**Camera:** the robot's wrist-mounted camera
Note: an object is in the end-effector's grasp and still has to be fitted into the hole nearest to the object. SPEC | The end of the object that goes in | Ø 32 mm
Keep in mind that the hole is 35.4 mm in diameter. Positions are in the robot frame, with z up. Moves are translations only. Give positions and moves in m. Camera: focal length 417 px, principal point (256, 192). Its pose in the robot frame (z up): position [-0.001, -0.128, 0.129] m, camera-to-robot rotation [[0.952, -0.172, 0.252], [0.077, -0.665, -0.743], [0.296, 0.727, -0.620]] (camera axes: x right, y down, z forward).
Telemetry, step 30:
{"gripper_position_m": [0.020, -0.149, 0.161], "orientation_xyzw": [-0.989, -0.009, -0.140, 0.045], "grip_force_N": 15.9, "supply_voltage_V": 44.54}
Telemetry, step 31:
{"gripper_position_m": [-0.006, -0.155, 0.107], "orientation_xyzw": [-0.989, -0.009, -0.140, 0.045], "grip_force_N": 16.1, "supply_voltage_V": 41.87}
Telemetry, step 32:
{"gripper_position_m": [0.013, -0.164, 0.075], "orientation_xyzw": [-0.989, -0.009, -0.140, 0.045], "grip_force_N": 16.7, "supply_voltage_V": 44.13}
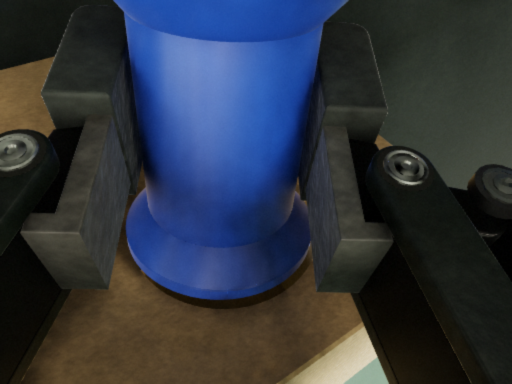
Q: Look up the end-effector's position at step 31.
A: [-0.006, -0.155, 0.107]

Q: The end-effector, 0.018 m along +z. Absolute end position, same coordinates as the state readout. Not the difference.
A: [0.013, -0.164, 0.093]

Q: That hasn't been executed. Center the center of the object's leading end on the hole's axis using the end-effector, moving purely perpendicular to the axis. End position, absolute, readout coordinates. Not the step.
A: [0.015, -0.164, 0.072]
